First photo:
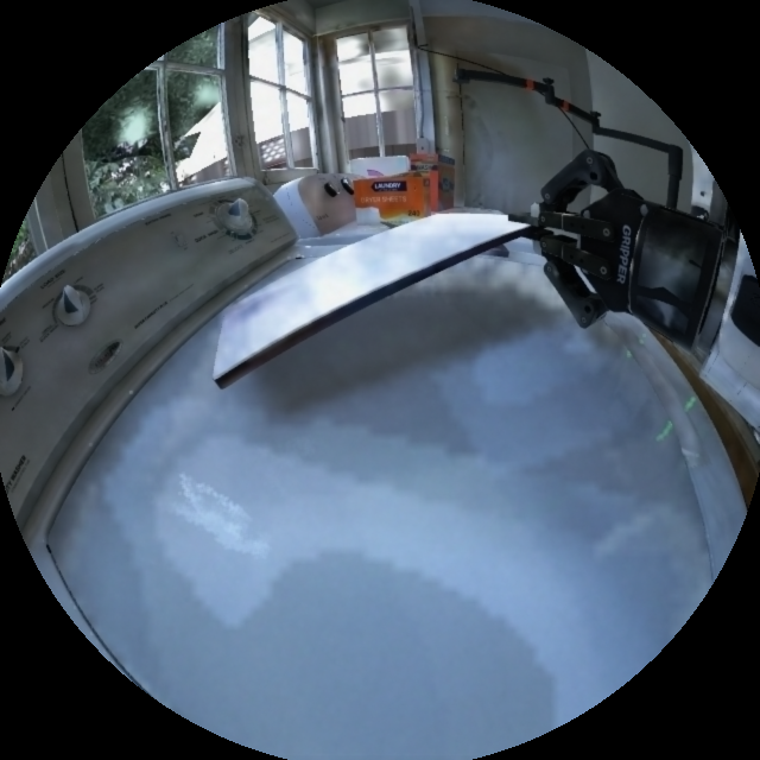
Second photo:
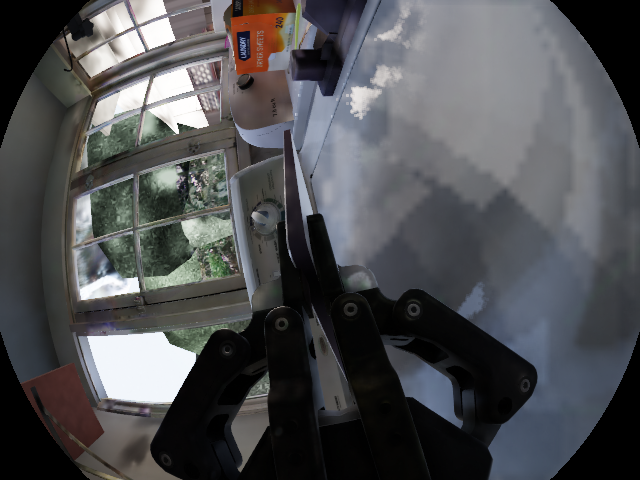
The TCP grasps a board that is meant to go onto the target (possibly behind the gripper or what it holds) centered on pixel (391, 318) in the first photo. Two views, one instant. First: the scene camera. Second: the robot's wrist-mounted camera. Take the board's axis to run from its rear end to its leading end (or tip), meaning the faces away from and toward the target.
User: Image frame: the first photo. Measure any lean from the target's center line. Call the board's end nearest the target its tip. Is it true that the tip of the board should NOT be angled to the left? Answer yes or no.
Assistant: no
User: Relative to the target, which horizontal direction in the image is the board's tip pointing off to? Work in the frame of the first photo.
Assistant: Right
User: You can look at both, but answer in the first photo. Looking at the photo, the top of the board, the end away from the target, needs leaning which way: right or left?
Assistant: right
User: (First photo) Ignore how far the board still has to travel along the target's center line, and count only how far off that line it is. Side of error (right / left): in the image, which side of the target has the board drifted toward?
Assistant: Left
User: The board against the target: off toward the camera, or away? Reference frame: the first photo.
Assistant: away
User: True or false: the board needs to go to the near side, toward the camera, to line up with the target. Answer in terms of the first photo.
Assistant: True
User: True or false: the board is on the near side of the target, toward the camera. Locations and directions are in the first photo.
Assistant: False
